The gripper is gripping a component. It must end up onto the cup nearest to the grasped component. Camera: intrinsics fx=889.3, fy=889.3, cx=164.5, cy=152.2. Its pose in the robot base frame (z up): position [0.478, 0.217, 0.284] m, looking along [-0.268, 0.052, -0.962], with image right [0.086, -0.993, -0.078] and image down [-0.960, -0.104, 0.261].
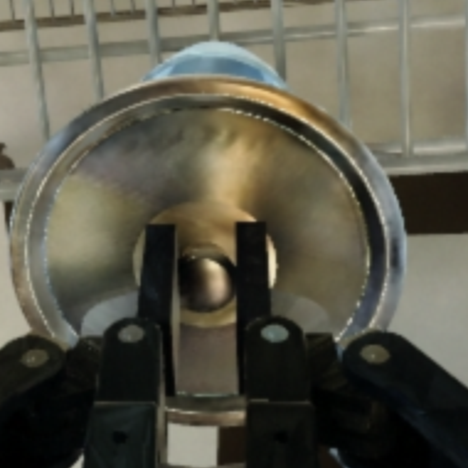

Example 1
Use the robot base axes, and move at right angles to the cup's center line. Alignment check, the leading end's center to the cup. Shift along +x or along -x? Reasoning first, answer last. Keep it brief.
Move right ≈ -1.0 mm, along [0.01, -1.00, 0.00]
Move farther from the camera ≈ -26.8 mm, along [-1.00, -0.01, 0.00]
x: -1.0 × 0.01 + -26.8 × -1.0 = 26.8 mm
So: +x
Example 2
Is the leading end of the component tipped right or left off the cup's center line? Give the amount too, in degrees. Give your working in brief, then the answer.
Leading end at [204, 257]
10 mm back along its center line: [203, 277]
If it were straight, that would be at [203, 273]
The difference has a component of 0.9 px right
At about 4.12 px/mm, that's 0.9 / 4.12 = 0.2 mm
Its rear end leans asin(0.2 / 10) = 1° that way, so its leading end points left
So: left, 1°
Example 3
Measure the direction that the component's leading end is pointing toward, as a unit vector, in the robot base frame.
[0.09, 0.02, -1.00]
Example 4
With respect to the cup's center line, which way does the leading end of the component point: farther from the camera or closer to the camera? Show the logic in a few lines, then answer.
Leading end at [204, 257]
10 mm back along its center line: [203, 277]
If it were straight, that would be at [203, 273]
The difference has a component of 3.6 px farther from the camera
At about 3.82 px/mm, that's 3.6 / 3.82 = 0.9 mm
Its rear end leans asin(0.9 / 10) = 5° that way, so its leading end points closer to the camera
So: closer
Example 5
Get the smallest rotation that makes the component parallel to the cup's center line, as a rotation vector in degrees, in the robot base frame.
[-1, 5, 0]
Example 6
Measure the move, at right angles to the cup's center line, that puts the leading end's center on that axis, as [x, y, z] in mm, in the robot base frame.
[26.8, 1.2, 0.0]
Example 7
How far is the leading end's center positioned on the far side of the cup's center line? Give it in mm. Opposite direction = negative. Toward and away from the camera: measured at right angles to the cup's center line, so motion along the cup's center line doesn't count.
26.8
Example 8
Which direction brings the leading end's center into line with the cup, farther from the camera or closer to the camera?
closer
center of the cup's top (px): [211, 148]
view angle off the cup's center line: 15°
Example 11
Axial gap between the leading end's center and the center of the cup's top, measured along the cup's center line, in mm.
Unclear from nearly end-on: about 4 to 27 mm. A look from the side would settle it.
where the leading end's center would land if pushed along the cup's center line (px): [205, 247]
